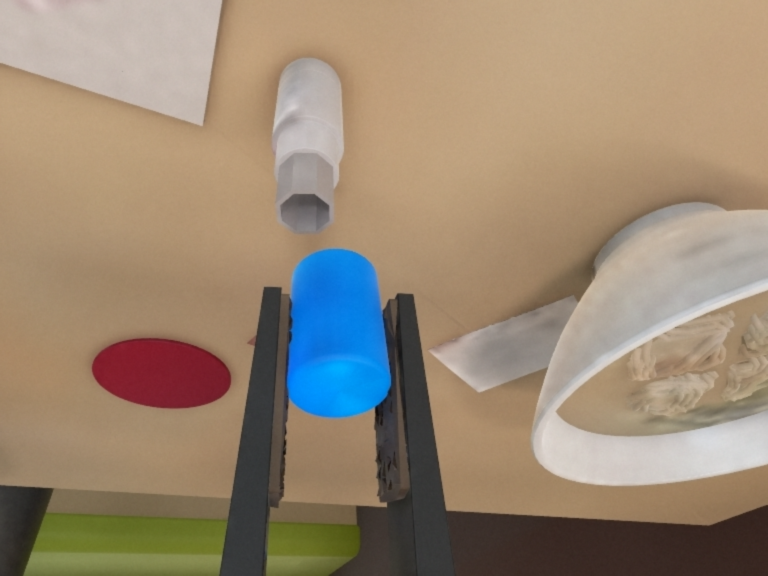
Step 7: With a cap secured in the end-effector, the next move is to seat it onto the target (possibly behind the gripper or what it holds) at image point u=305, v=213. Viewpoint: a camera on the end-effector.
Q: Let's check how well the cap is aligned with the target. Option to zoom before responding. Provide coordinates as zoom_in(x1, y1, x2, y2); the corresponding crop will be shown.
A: zoom_in(160, 80, 520, 440)
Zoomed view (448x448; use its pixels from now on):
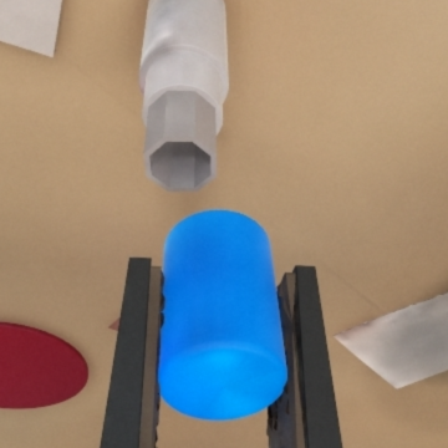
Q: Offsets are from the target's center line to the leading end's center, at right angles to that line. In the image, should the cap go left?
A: Yes
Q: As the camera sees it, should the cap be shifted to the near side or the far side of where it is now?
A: the near side
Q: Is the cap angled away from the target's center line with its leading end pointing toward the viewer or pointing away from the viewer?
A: away
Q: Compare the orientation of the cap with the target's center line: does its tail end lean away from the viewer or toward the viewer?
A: toward
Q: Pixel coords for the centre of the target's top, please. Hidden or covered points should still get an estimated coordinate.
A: (180, 165)
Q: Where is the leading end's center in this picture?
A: (217, 250)
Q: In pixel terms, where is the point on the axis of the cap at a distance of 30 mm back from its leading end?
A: (221, 355)
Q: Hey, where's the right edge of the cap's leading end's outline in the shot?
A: (270, 250)
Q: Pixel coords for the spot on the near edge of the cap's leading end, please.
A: (219, 208)
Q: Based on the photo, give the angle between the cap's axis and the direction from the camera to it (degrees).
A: 42°
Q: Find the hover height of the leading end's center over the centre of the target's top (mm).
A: 26 mm
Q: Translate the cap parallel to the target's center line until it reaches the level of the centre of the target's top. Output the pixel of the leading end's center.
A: (216, 175)
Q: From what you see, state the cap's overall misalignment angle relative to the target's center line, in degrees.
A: 6°
